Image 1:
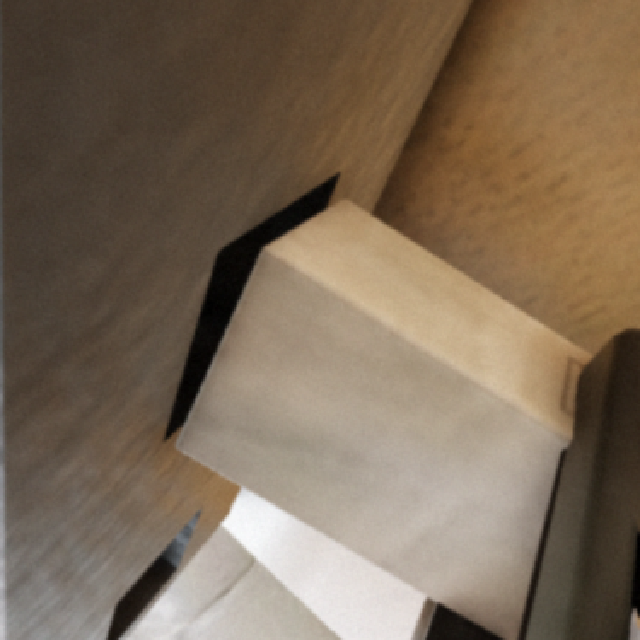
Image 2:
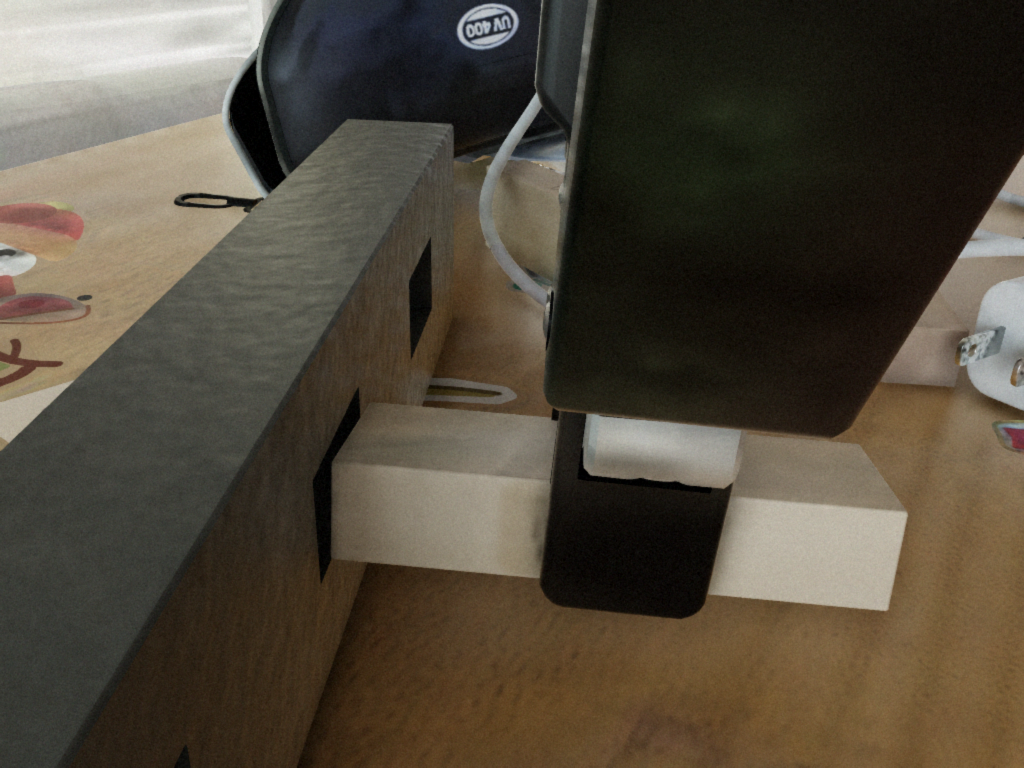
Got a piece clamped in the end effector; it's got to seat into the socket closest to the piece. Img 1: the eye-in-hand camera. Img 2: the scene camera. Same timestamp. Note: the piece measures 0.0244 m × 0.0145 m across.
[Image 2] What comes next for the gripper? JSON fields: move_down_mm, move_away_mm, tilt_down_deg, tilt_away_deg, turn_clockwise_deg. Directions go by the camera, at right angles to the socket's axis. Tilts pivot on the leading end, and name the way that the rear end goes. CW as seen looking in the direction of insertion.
{"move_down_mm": 0.7, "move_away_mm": 0.1, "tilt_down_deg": -1, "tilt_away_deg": -1, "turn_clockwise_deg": -9}

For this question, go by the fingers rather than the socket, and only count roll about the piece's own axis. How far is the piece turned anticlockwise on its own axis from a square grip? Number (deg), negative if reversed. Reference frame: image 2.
-11
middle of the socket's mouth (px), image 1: (251, 308)
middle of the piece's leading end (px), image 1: (260, 318)
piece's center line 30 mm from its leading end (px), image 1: (524, 481)
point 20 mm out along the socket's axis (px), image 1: (425, 420)
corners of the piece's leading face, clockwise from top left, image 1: (260, 245), (344, 195), (260, 366), (172, 448)
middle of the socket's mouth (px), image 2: (340, 479)
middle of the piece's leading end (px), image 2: (351, 475)
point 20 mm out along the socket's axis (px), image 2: (478, 489)
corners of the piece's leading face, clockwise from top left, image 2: (369, 401), (367, 487), (329, 560), (330, 461)
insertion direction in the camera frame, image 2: [-1.00, -0.06, 0.06]
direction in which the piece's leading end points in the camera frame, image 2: [-1.00, -0.08, 0.05]
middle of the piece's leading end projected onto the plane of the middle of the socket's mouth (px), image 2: (341, 474)
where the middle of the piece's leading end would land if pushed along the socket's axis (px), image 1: (247, 310)
